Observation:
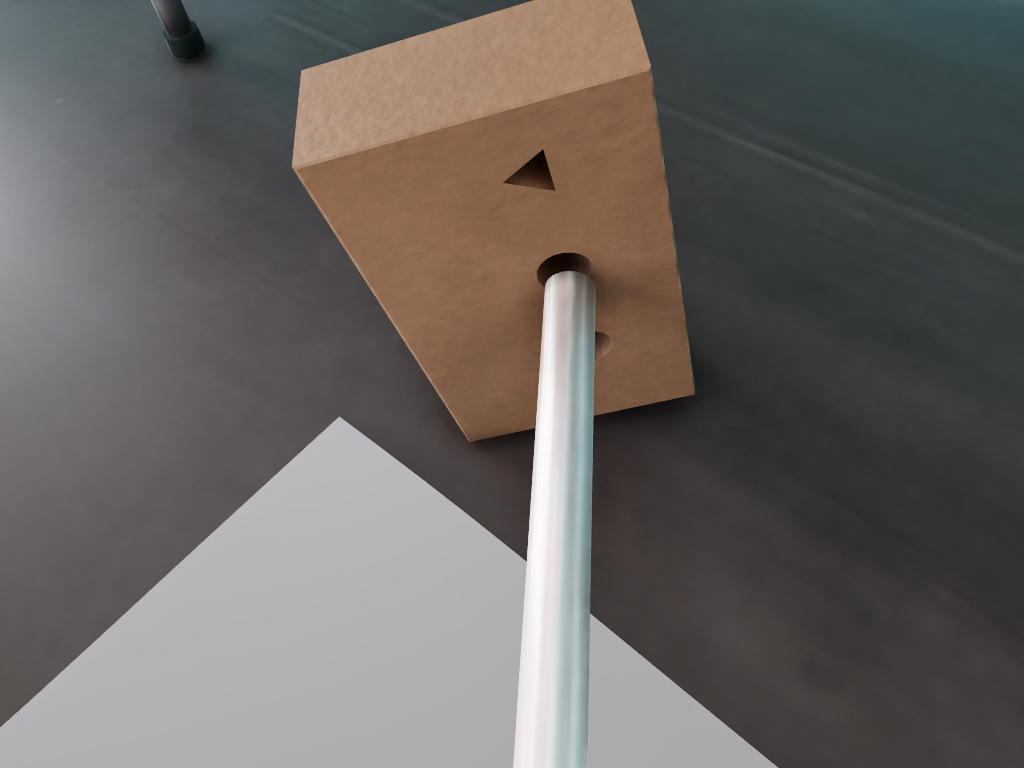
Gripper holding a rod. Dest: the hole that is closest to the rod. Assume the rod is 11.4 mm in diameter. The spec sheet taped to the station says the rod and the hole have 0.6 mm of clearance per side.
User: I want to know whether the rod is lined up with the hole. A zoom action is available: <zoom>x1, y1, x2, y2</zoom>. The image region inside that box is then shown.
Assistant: <zoom>440, 210, 700, 470</zoom>
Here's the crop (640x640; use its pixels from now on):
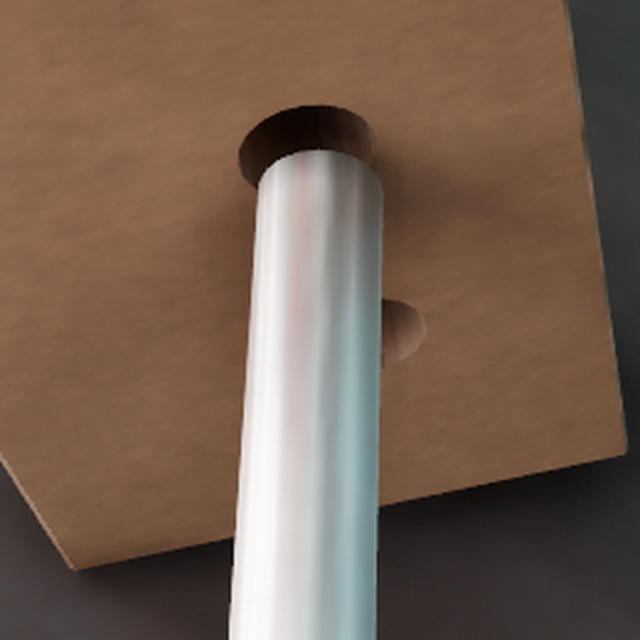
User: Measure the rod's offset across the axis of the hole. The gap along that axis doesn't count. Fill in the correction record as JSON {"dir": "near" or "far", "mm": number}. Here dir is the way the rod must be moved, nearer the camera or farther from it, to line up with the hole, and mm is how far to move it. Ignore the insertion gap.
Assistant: {"dir": "near", "mm": 4}
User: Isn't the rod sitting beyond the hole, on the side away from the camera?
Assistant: Yes
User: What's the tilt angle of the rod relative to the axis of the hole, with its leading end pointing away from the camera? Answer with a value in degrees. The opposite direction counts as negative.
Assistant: +3
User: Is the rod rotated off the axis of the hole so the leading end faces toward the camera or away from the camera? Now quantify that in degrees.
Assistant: 3 degrees away
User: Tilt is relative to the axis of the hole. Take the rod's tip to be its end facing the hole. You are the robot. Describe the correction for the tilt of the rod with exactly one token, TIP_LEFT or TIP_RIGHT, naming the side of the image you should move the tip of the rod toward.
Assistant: TIP_LEFT
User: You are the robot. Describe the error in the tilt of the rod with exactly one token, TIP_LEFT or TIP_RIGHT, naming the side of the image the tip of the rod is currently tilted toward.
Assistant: TIP_RIGHT
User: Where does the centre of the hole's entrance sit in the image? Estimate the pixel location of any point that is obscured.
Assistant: (307, 153)
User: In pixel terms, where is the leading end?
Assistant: (320, 192)
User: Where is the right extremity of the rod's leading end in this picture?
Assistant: (382, 188)
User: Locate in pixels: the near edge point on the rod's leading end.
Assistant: (313, 149)
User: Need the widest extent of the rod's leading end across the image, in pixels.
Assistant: 125
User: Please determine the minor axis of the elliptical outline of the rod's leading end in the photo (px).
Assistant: 84
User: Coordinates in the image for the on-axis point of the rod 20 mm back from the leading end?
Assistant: (313, 364)
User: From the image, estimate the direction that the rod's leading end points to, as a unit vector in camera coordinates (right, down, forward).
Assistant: [0.07, -0.81, 0.58]
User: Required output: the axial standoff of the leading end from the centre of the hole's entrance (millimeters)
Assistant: 1
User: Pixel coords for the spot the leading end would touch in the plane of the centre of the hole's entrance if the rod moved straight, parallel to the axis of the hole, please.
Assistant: (318, 180)
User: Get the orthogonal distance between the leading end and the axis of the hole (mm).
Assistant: 4
